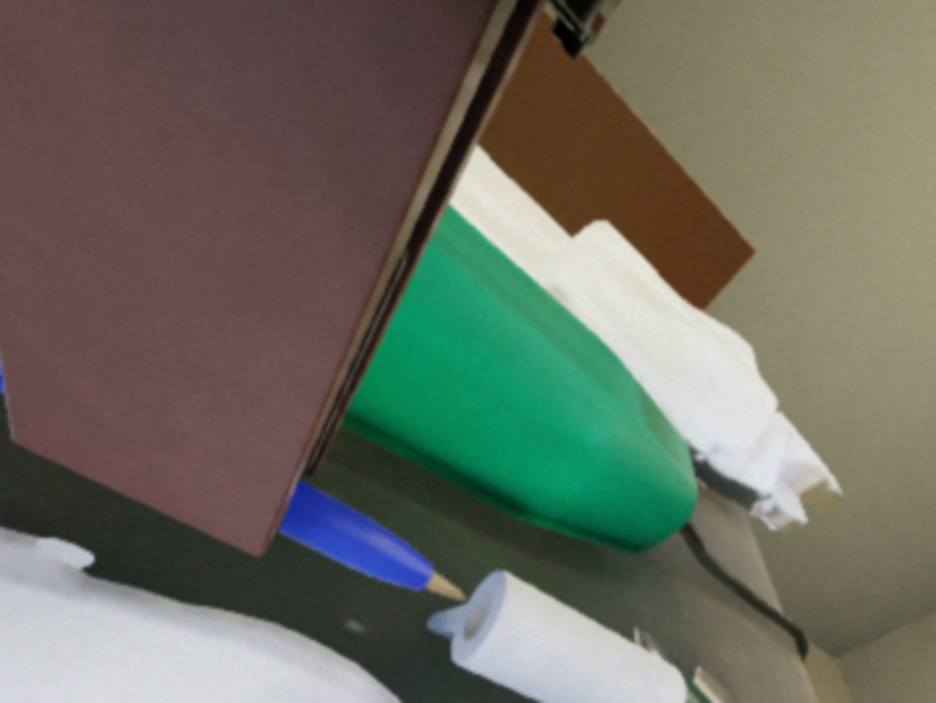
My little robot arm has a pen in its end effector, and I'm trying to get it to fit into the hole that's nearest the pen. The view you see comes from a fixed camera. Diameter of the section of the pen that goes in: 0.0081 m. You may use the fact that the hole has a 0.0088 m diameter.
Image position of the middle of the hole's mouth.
(477,615)
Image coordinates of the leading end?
(467,599)
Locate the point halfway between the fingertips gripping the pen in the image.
(197,448)
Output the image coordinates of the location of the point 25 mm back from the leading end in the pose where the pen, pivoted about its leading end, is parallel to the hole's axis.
(325,526)
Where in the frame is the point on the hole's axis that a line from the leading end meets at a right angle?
(469,611)
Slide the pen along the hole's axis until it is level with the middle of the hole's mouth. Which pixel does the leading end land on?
(475,603)
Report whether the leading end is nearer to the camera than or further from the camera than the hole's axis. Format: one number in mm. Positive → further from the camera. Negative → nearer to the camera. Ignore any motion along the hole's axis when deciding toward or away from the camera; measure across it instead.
4
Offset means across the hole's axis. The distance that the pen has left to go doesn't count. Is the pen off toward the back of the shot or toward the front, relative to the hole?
Toward the back
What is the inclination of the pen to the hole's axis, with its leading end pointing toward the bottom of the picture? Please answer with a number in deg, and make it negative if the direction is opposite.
1
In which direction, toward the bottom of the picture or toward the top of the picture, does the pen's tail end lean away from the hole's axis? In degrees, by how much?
Up, 1°
